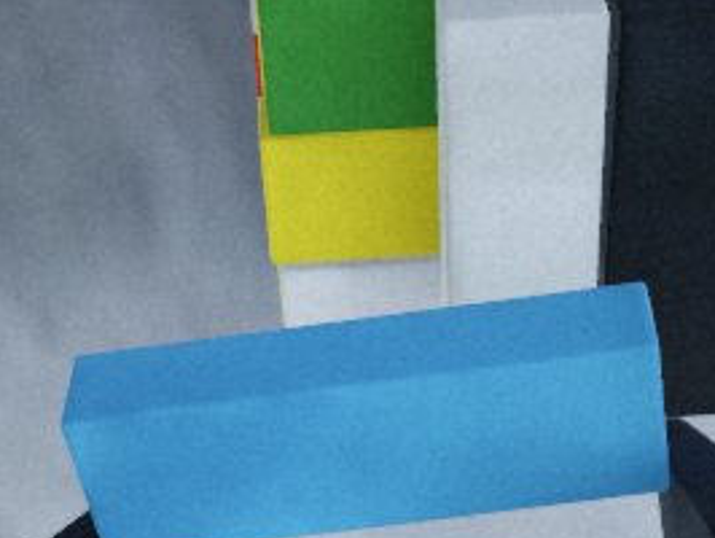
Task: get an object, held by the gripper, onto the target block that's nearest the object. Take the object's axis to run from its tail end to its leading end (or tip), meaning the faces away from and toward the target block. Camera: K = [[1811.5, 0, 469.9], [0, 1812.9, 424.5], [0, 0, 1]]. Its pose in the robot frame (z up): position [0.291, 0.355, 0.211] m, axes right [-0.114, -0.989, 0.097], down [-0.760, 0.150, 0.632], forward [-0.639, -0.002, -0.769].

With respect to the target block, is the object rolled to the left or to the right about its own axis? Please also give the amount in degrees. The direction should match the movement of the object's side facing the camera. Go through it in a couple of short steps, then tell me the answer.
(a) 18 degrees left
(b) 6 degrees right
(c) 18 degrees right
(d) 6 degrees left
Across its leading end, its midline runs from x=97, y=423 to x=652, y=352
Matched to the target block, that would run from x=90, y=399 to x=652, y=377
So it's rolled about 6° to the left
=> d

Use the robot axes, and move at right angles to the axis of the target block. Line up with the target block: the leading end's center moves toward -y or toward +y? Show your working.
Move to the right ≈ -0.3 mm, along [-0.08, -1.00, 0.00]
Move further from the camera ≈ 4.5 mm, along [-1.00, 0.08, 0.00]
y: -0.3 × -1.0 + 4.5 × 0.08 = 0.7 mm
=> +y

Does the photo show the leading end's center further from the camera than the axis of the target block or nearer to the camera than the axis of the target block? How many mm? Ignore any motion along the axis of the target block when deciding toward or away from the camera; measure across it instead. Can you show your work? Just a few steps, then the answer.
Leading end at x=372, y=388, target block at x=352, y=199
Gap along the axis ≈ 39.1 mm
Pushed straight on, it lands at x=352, y=164
Its miss has a component of 35.6 px nearer to the camera
Scale that way ≈ 7.93 px/mm
Offset = 35.6 / 7.93 = 4.5 mm
=> nearer, 4.5 mm

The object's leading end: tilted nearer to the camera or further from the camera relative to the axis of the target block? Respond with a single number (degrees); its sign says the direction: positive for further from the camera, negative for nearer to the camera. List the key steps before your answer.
If it were straight, the object would be seen about 38° from end-on
It's seen about 37° from end-on
Its tail end leans 38 - 37 = 1° nearer to the camera, so its leading end points further from the camera
=> 1

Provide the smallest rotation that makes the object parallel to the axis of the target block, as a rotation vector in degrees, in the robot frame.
[3, -1, 0]

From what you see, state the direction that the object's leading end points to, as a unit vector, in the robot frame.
[-0.02, -0.06, -1.00]

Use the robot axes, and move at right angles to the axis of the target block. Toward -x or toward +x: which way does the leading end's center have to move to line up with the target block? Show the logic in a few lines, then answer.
Move to the right ≈ -0.3 mm, along [-0.08, -1.00, 0.00]
Move further from the camera ≈ 4.5 mm, along [-1.00, 0.08, 0.00]
x: -0.3 × -0.08 + 4.5 × -1.0 = -4.5 mm
=> -x

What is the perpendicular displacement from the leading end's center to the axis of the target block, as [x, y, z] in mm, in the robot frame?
[-4.5, 0.7, 0.0]

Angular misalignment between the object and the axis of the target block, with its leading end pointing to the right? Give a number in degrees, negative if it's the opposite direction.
3

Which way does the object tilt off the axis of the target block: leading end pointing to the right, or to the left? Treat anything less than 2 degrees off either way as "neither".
right
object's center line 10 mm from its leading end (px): x=371, y=458
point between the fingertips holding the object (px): x=404, y=508
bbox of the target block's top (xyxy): [255, 126, 443, 269]
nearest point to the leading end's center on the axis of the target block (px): x=372, y=426
